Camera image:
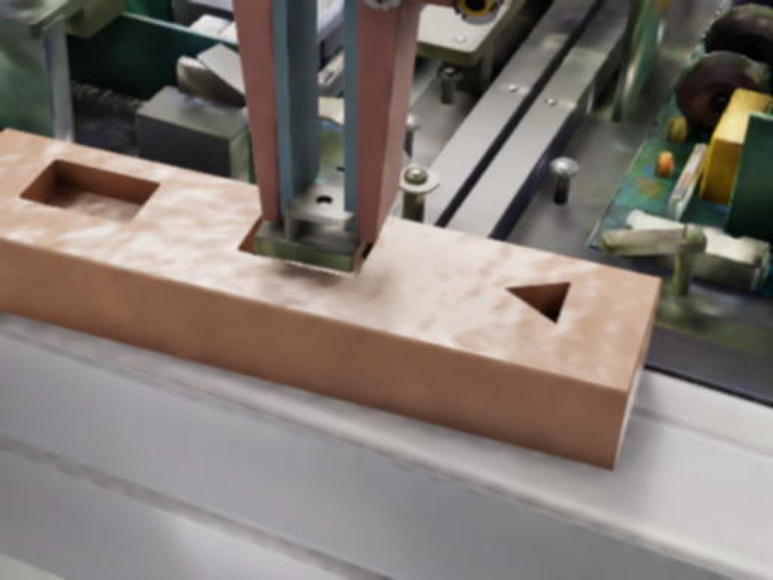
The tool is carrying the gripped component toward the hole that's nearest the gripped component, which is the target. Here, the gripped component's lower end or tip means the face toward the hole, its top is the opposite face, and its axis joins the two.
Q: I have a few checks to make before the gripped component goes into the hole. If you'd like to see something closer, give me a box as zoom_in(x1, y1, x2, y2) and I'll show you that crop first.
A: zoom_in(210, 130, 440, 360)
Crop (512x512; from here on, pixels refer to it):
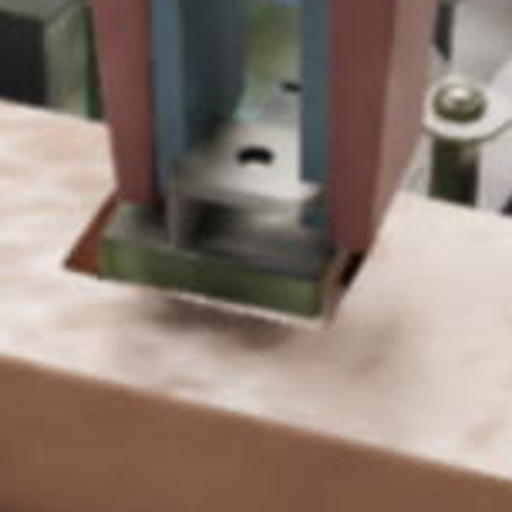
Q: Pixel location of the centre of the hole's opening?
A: [221, 250]
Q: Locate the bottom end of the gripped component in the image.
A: [226, 263]
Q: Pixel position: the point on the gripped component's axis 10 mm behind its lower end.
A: [228, 182]
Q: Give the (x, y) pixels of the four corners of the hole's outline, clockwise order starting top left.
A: [125, 172], [381, 232], [323, 332], [57, 268]
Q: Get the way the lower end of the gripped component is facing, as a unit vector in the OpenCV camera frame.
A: [-0.05, 0.80, 0.60]
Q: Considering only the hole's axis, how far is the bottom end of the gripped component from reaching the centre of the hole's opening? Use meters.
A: 0.0046 m
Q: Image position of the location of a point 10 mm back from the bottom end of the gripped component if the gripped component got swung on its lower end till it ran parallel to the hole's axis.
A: [228, 182]
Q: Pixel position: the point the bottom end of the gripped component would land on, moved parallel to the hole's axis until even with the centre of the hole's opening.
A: [225, 299]
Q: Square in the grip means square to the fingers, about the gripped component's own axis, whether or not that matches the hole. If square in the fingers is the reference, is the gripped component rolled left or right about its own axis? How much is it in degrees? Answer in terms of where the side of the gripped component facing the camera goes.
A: 0.7 degrees right
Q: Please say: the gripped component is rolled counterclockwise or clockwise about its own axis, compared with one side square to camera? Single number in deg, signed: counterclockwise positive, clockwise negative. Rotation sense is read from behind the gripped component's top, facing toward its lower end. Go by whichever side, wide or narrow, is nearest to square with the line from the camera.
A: -16.8
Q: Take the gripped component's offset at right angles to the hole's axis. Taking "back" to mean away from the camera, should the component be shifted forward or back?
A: back
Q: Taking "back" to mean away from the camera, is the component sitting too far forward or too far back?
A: too far forward
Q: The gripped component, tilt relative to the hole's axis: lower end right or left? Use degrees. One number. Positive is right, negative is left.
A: 0.4
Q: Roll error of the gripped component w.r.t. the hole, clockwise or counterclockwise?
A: Counterclockwise
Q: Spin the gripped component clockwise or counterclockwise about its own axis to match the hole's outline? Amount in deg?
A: 2.9 degrees clockwise
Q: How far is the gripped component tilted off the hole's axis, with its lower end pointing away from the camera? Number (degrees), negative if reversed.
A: -0.5
